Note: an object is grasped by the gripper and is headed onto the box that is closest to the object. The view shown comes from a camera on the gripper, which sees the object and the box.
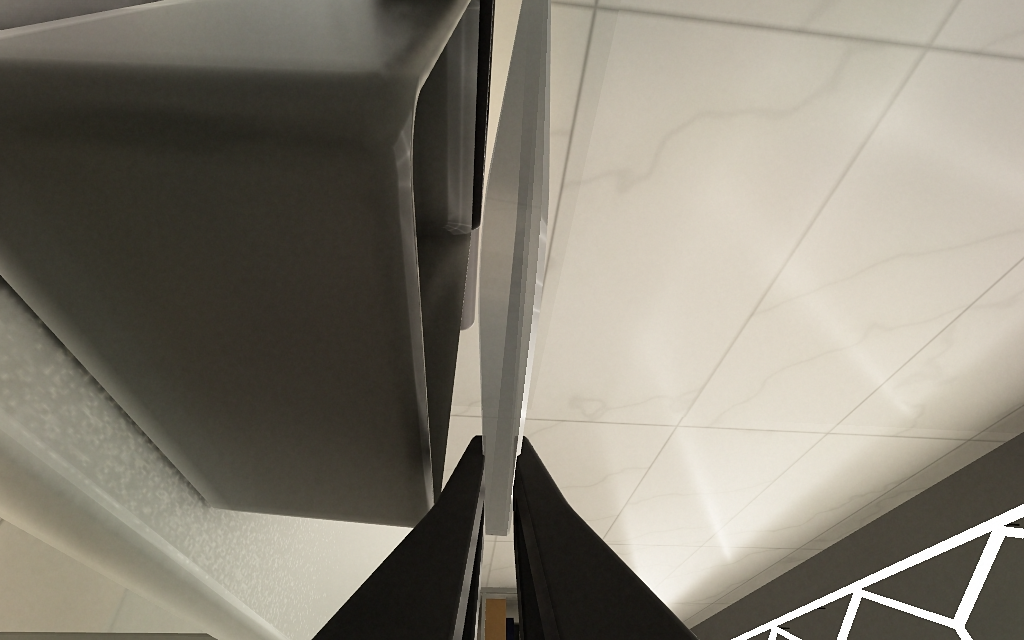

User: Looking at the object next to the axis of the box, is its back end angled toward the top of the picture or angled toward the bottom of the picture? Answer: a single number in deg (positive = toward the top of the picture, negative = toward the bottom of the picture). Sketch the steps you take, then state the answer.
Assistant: Leading end at (510, 223)
10 mm back along its center line: (535, 225)
If it were straight, that would be at (535, 225)
The difference has a component of 0.3 px toward the top of the picture
At about 2.52 px/mm, that's 0.3 / 2.52 = 0.1 mm
Its back end leans asin(0.1 / 10) = 1° that way, so its leading end points toward the bottom of the picture
=> 1
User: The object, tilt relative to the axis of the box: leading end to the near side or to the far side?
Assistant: Far side
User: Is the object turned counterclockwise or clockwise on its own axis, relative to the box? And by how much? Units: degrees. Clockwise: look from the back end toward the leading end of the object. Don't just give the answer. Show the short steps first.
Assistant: Across its leading end, its midline runs from (505, 334) to (520, 8)
Matched to the box, that would run from (504, 346) to (521, 3)
So it's rolled about 7° counterclockwise
=> 7° counterclockwise
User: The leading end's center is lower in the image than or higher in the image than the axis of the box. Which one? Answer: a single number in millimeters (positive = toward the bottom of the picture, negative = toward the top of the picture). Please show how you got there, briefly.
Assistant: Leading end at (510, 223), box at (461, 215)
Gap along the axis ≈ 20.0 mm
Pushed straight on, it lands at (461, 219)
Its miss has a component of 4.2 px toward the bottom of the picture
Scale that way ≈ 2.55 px/mm
Offset = 4.2 / 2.55 = 1.6 mm
=> 1.6
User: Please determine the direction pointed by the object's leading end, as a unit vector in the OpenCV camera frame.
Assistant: [-1.00, -0.07, 0.01]
